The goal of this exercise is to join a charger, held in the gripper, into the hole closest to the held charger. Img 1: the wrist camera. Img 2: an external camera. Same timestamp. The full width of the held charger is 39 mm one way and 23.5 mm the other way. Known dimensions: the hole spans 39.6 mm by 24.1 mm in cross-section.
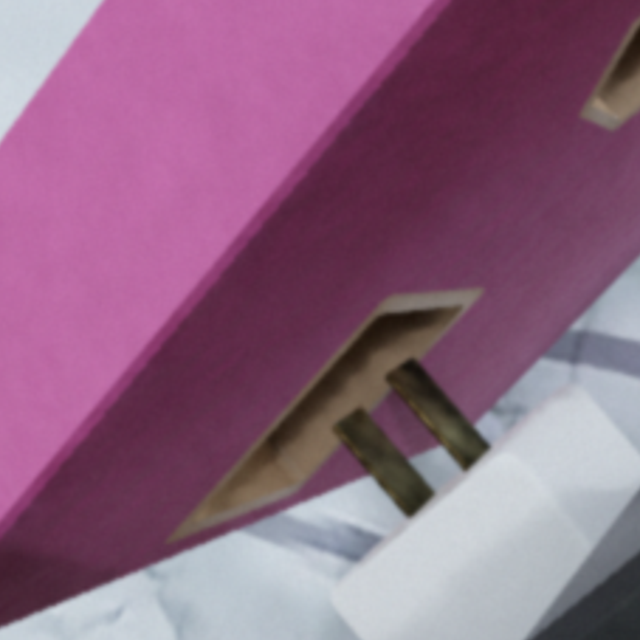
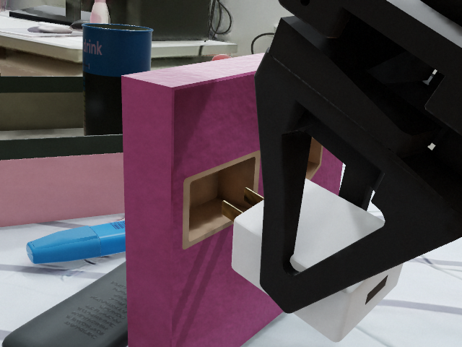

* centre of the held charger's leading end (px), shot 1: (371, 391)
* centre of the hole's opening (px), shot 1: (334, 408)
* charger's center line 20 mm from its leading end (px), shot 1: (466, 502)
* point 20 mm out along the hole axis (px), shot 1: (427, 520)
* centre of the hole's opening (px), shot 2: (223, 197)
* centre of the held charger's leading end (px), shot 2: (233, 200)
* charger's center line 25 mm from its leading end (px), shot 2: (282, 230)
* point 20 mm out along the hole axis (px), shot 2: (266, 212)
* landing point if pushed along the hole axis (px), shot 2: (231, 199)
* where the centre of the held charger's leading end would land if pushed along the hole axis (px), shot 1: (364, 383)

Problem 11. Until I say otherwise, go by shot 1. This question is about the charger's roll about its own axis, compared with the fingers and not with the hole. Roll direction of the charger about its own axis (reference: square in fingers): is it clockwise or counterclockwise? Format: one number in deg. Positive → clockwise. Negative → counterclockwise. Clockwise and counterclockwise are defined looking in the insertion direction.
-16

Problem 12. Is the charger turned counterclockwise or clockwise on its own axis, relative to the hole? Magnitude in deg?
11° counterclockwise

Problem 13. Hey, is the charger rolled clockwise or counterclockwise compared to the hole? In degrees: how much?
11° counterclockwise

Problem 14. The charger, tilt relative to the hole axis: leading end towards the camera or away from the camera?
towards

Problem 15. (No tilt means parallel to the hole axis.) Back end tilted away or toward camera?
away

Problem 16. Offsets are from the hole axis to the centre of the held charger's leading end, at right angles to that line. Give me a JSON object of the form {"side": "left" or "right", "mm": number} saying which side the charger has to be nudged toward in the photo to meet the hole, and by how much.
{"side": "left", "mm": 5.2}

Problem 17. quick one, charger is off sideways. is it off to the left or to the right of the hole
to the right

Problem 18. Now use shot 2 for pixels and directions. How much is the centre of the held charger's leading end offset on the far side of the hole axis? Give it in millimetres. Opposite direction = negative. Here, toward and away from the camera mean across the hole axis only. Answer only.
5.2

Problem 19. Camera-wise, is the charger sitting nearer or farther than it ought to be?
farther

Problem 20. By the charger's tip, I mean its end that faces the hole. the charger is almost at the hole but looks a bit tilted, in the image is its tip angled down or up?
its tip is angled up.

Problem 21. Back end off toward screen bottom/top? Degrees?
Toward screen bottom, 10°
